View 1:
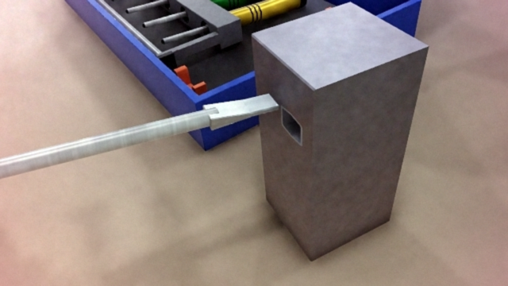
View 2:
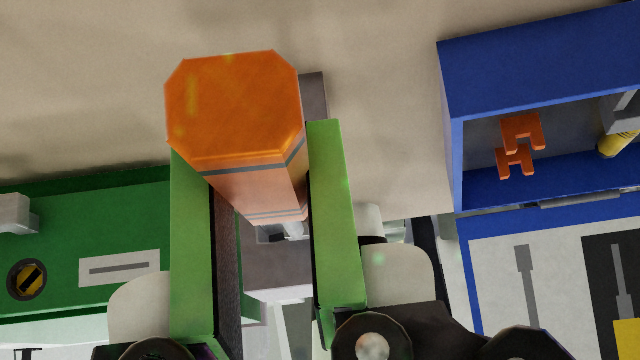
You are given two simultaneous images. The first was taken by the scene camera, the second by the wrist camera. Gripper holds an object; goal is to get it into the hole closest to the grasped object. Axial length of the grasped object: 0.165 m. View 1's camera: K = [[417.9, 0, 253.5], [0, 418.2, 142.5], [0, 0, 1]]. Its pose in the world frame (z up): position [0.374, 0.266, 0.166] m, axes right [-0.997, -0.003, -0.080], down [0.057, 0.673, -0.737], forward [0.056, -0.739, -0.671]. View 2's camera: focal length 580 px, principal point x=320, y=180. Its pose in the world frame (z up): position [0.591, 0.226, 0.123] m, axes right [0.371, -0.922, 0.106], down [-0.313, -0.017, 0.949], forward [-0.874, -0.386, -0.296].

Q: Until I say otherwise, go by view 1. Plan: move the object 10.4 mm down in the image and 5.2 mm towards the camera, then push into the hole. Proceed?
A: No. Swing the object's rear end 6° down in the image, pivoting on its leading end. Then make that move, and guide it straight in.

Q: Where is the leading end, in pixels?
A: x=274, y=101

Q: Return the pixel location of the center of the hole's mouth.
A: x=291, y=125

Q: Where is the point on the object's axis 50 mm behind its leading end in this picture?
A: x=137, y=134

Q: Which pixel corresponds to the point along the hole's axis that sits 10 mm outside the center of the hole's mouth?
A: x=266, y=135

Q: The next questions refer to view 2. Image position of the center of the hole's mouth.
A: x=272, y=230

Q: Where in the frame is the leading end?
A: x=299, y=237

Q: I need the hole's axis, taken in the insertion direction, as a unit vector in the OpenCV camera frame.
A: [0.09, 0.29, 0.95]

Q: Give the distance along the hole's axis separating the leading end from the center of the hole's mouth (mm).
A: 0.6 mm

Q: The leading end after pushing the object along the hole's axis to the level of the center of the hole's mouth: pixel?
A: x=299, y=237

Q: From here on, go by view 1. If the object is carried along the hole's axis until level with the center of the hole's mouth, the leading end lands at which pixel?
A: x=275, y=100
